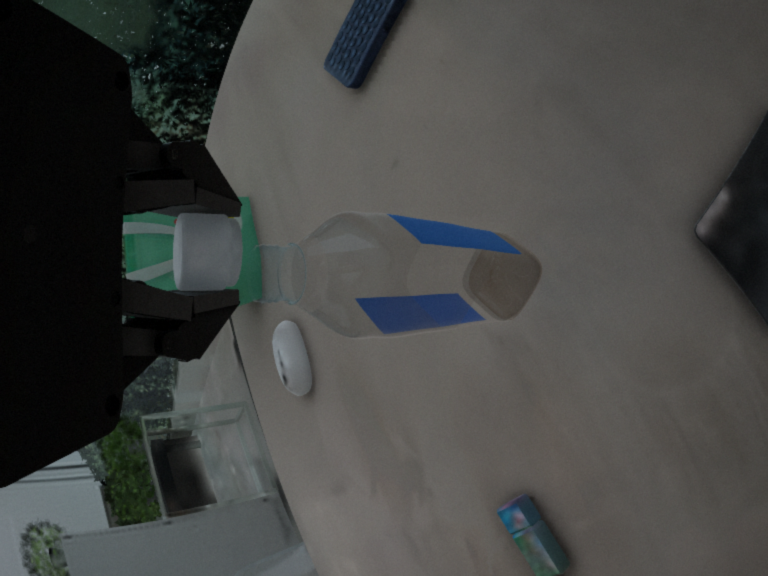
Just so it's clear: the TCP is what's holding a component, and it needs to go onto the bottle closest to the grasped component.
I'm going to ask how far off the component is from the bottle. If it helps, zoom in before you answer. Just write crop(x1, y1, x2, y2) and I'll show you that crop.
crop(120, 130, 310, 320)
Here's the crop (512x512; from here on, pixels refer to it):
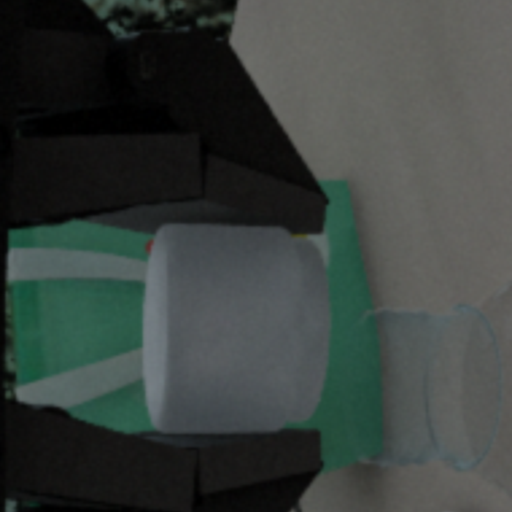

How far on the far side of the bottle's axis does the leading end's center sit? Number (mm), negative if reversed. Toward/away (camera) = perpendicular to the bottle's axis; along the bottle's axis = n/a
-1.9

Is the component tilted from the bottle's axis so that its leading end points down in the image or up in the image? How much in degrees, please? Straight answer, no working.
0°

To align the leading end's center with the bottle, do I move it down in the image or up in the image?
Down

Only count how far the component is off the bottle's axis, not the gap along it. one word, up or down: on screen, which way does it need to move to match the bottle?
down

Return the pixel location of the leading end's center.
(303, 329)

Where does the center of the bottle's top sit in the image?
(374, 387)

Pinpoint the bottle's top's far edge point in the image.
(347, 385)

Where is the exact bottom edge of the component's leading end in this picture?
(303, 421)

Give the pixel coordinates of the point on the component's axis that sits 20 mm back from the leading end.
(182, 328)

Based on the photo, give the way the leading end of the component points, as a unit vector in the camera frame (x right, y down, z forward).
[0.78, -0.02, 0.63]

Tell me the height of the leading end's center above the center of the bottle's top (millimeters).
13.3 mm

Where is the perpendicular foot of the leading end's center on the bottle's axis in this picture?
(299, 387)

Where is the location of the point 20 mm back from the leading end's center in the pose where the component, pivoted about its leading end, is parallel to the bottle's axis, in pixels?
(182, 327)

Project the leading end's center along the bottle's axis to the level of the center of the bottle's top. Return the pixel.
(379, 331)
